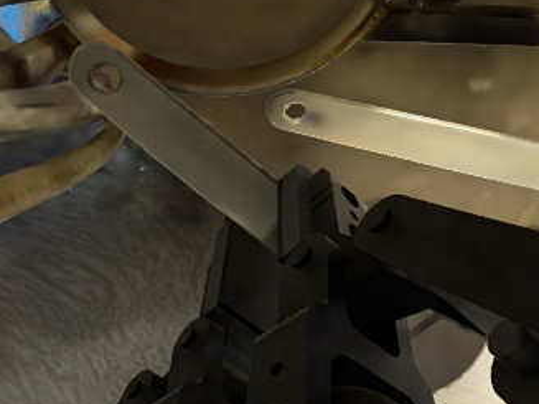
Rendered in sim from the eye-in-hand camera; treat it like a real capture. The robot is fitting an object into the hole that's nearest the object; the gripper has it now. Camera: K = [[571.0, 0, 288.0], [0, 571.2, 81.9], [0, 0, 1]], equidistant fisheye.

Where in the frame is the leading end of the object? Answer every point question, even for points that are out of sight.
x=421, y=324
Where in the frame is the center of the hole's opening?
x=428, y=321
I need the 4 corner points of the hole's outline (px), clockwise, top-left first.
x=396, y=338, x=459, y=294, x=462, y=302, x=399, y=347
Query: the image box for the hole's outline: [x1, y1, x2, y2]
[396, 294, 462, 347]
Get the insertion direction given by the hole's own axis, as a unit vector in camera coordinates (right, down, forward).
[0.74, 0.57, 0.37]
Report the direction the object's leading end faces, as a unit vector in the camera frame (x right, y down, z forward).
[0.69, 0.64, 0.34]
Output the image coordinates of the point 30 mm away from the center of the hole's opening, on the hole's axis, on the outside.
x=371, y=290
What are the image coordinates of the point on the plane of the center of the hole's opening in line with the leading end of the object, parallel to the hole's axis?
x=433, y=330
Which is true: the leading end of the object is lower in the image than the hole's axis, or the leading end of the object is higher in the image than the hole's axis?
lower
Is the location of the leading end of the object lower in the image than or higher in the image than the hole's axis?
lower
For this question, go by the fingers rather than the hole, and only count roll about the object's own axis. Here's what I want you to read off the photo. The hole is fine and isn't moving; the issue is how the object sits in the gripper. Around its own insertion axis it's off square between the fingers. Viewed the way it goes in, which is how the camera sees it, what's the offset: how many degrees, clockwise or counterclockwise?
7 degrees counterclockwise
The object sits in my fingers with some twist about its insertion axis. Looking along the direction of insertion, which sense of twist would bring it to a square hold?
Clockwise
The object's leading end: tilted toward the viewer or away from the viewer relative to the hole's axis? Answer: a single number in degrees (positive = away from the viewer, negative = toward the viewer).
0
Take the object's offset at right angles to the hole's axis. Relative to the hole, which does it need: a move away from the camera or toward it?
away
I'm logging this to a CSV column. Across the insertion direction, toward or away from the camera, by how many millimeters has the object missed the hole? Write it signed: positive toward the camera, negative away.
4.0
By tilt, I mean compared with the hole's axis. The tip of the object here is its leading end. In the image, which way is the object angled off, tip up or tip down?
Tip down
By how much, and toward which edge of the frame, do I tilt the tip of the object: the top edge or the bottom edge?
5° toward the top edge
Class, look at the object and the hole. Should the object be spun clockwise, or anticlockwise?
clockwise
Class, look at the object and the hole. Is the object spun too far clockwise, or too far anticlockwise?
anticlockwise
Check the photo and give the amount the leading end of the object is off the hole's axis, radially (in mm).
4.5
